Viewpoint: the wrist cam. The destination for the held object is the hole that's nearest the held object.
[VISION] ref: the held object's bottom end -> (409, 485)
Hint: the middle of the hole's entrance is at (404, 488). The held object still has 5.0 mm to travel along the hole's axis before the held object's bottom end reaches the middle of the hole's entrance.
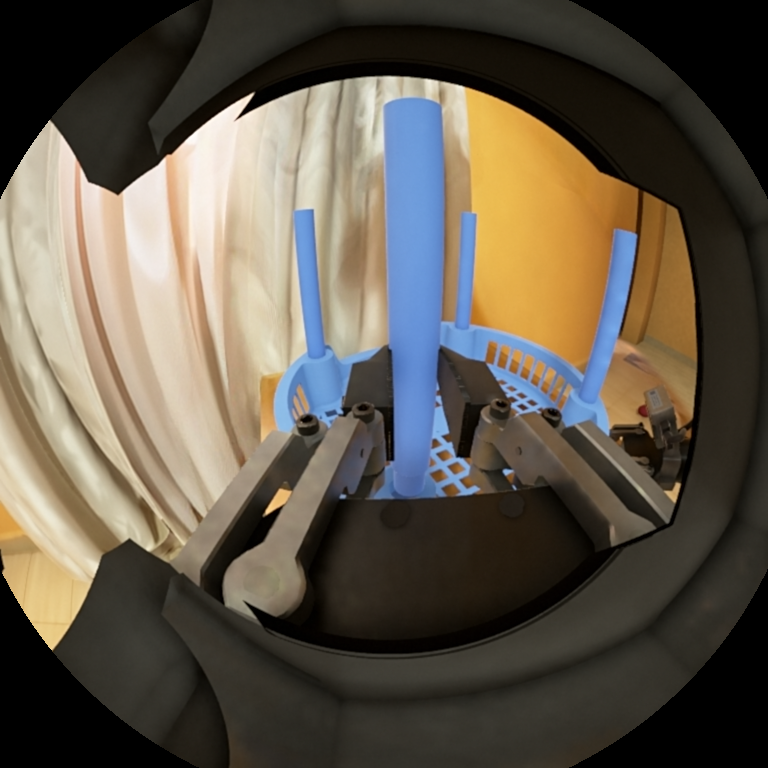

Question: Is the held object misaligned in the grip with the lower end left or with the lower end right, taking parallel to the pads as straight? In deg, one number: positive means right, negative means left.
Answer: 0
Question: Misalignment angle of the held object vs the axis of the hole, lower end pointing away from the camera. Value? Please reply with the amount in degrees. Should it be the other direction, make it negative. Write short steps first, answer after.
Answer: If it were straight, the held object would be seen about 40° from end-on
It's seen about 39° from end-on
Its upper end leans 40 - 39 = 1° closer to the camera, so its lower end points farther from the camera
=> 1
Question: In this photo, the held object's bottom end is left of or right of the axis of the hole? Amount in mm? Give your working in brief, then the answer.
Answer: Lower end at (409, 485), hole at (404, 488)
Gap along the axis ≈ 5.0 mm
Pushed straight in, it lands at (408, 490)
Its miss has a component of 4.8 px right
Scale that way ≈ 1.66 px/mm
Offset = 4.8 / 1.66 = 2.9 mm
=> 2.9 mm right
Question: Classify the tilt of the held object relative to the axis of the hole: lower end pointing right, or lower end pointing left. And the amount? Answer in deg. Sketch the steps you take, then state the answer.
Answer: Lower end at (409, 485)
50 mm back along its center line: (412, 419)
If it were straight, that would be at (413, 419)
The difference has a component of 1.0 px left
At about 2.08 px/mm, that's 1.0 / 2.08 = 0.5 mm
Its upper end leans asin(0.5 / 50) = 1° that way, so its lower end points right
=> 1° right
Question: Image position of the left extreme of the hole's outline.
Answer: (388, 487)
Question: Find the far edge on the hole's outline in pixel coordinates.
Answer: (404, 476)
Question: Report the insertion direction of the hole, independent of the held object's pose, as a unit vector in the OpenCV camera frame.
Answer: [0.02, 0.86, 0.51]
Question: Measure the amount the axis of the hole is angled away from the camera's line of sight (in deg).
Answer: 39
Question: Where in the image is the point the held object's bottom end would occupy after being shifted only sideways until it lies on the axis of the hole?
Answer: (404, 482)
